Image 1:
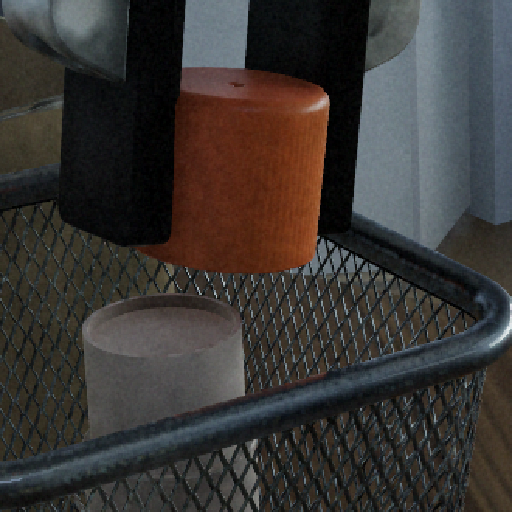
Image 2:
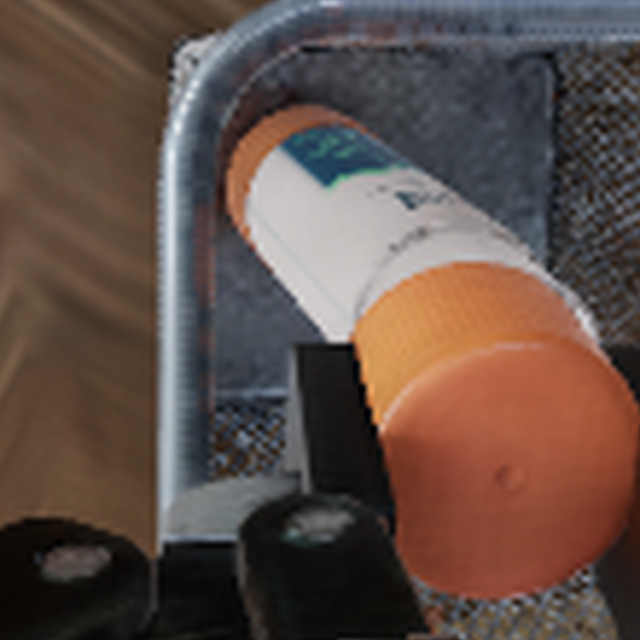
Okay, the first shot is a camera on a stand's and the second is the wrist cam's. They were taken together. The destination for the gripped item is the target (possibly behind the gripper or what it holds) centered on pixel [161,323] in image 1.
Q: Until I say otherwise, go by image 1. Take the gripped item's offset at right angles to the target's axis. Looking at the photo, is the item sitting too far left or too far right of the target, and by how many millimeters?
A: Too far right, 9.5 mm
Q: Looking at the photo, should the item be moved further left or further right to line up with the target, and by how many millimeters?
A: Further left, 9.5 mm
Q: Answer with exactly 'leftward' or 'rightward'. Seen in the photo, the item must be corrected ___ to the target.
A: leftward
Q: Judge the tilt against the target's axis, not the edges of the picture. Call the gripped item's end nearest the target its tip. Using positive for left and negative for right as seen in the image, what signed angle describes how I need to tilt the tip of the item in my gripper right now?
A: -8°
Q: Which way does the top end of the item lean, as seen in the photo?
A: Right
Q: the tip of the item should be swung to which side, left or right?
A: right
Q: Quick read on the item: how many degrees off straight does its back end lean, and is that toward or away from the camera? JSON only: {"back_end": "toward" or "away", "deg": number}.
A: {"back_end": "away", "deg": 5}
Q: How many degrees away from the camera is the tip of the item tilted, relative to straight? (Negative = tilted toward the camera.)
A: -5°
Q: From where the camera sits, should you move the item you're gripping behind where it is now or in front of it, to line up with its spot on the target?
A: In front
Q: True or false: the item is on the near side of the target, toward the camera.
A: False
